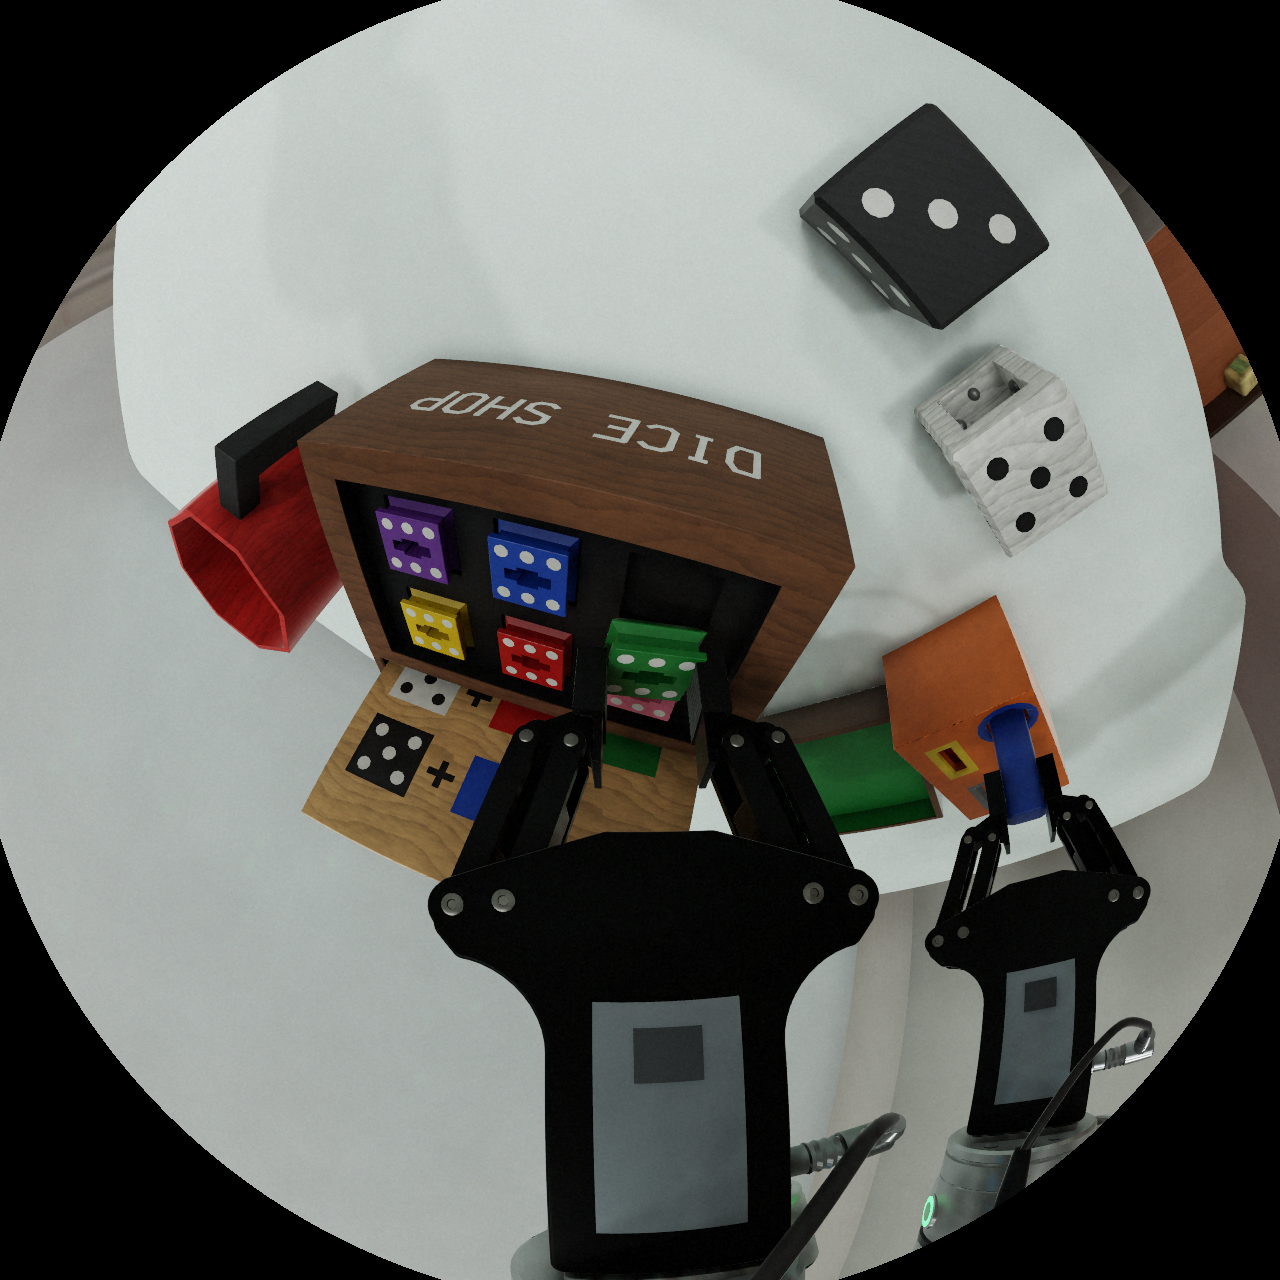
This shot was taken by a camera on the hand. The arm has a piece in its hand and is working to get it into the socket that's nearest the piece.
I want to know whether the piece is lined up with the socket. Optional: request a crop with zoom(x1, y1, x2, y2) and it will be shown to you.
zoom(570, 510, 790, 730)
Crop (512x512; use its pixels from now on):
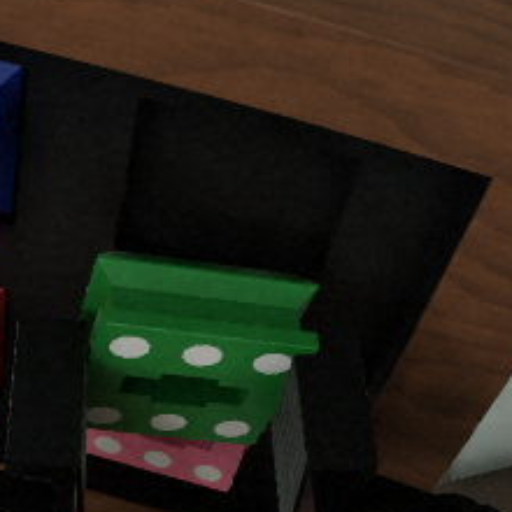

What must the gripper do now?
Swing the piece's tail end 14 degrees left and 6 degrees to the near side, pivoting on its leading end. Twist it 5 degrees counterclockwise, as seen from its tail end. Shift the piece 2 mm right and 7 mm to the near side. Then guide it straight in.

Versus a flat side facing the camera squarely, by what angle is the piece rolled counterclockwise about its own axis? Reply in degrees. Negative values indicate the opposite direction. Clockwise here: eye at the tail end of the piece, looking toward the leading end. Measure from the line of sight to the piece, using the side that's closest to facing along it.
-14

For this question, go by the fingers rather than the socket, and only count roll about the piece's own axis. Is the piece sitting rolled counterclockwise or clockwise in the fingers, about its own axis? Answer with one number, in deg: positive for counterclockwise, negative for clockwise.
-10
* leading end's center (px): [183, 313]
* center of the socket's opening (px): [229, 208]
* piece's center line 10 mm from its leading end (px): [184, 383]
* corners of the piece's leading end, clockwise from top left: [103, 242], [309, 270], [248, 372], [70, 351]
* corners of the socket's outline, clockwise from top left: [138, 95], [366, 158], [307, 308], [110, 253]
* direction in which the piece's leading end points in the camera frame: [0.00, -0.83, 0.56]
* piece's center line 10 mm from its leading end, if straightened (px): [165, 375]
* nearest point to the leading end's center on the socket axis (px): [208, 283]
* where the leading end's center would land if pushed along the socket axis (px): [204, 238]
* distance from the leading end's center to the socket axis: 7 mm
